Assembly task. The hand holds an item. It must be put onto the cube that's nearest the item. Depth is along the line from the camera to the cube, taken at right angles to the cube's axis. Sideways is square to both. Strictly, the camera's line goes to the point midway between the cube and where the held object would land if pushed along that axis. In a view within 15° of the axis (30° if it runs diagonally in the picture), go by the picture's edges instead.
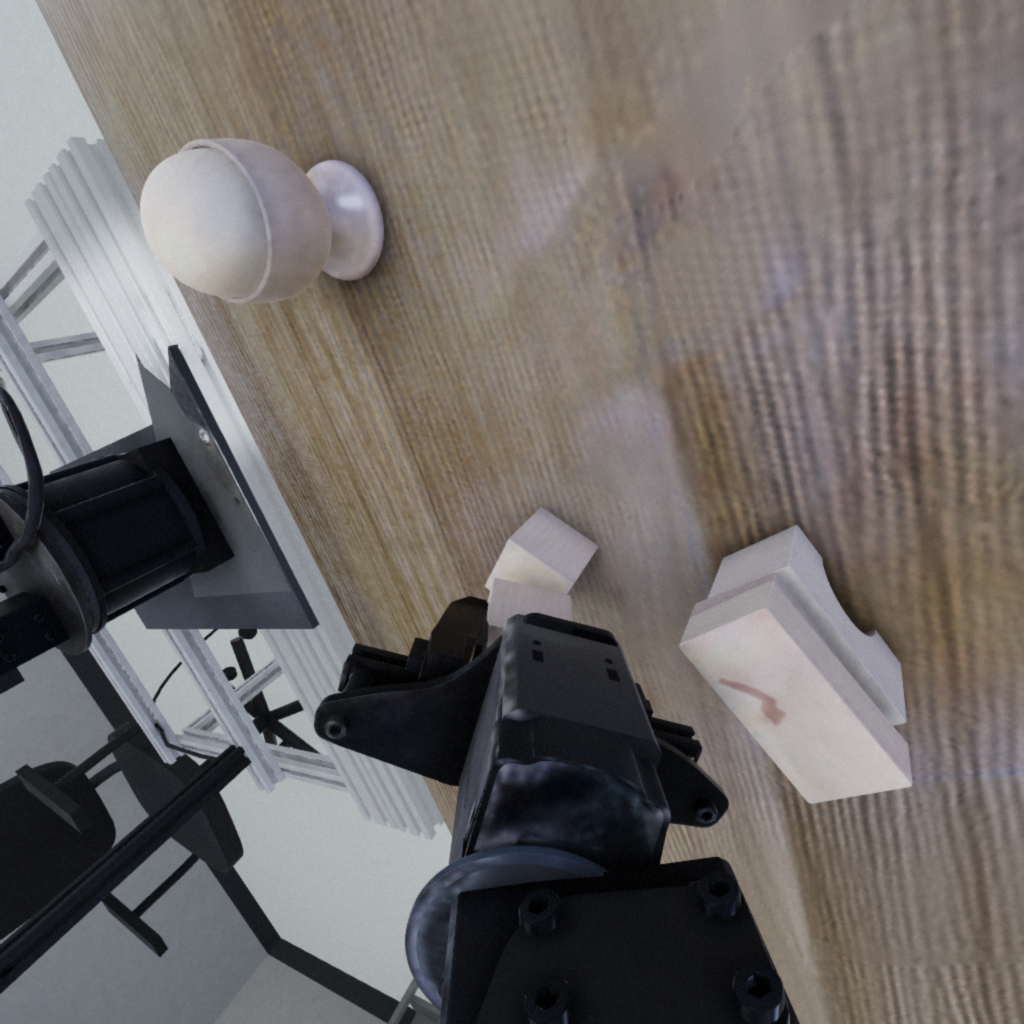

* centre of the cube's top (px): (525, 585)
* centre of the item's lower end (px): (523, 616)
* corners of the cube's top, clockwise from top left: (508, 538), (572, 583), (541, 629), (483, 586)
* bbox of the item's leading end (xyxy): [477, 575, 571, 654]
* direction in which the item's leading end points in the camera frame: [0.06, -0.44, 0.90]
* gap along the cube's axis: 15 mm
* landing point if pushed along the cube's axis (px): (540, 595)
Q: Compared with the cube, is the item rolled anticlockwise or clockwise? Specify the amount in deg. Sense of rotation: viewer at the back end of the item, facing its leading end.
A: 11° anticlockwise
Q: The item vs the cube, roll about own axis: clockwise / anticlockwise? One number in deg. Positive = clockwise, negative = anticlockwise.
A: -11
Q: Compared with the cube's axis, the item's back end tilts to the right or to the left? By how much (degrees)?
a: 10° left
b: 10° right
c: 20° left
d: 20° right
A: d
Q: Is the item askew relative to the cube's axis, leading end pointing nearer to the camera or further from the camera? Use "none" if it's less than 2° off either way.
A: further
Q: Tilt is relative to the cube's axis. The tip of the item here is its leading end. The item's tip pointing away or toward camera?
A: away
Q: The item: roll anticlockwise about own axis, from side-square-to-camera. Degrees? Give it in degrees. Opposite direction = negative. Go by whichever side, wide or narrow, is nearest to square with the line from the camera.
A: -11
